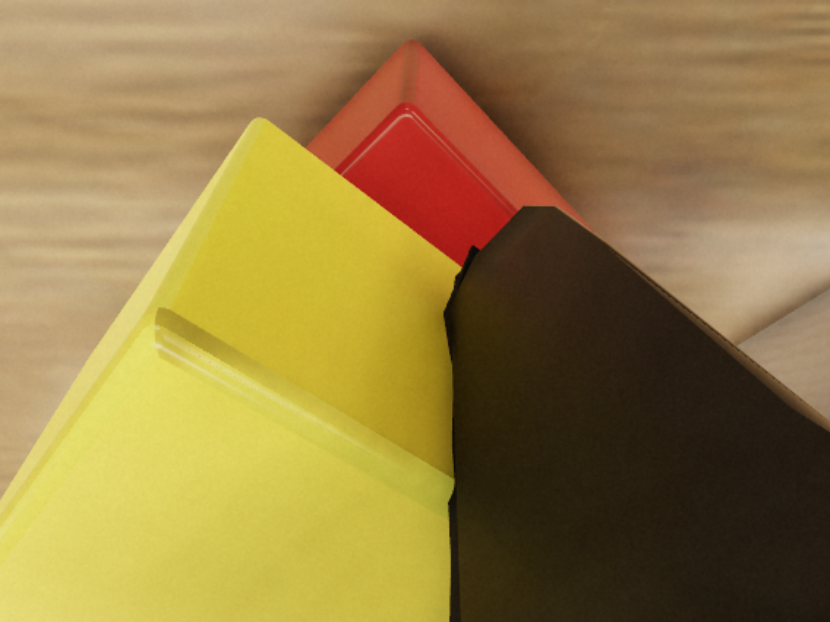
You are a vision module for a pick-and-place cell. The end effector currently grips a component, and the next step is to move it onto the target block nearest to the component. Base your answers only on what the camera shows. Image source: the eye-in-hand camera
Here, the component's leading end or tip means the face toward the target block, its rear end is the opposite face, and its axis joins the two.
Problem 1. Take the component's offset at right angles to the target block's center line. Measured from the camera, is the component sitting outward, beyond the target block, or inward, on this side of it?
Inward
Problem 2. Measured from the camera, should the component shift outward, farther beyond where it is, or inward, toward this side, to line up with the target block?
Outward
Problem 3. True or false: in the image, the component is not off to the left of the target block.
False
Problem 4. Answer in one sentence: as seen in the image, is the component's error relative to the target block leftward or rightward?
Its error is leftward.
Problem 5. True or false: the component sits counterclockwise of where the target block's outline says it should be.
True.
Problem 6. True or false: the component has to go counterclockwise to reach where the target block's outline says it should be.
False.
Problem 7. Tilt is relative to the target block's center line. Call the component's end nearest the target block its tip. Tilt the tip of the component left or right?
Right
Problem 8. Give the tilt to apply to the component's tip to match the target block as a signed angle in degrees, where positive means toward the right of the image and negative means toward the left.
+2°
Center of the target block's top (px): (488, 345)
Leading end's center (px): (441, 422)
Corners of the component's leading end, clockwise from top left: (259, 108), (748, 475), (547, 606), (85, 361)
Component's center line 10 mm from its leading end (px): (446, 499)
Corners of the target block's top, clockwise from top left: (406, 95), (712, 408), (541, 509), (232, 273)
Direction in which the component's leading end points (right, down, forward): [-0.01, -0.58, 0.81]
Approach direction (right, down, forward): [0.01, -0.59, 0.80]
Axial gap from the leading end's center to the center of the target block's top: 24.7 mm
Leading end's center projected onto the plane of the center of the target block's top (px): (438, 291)
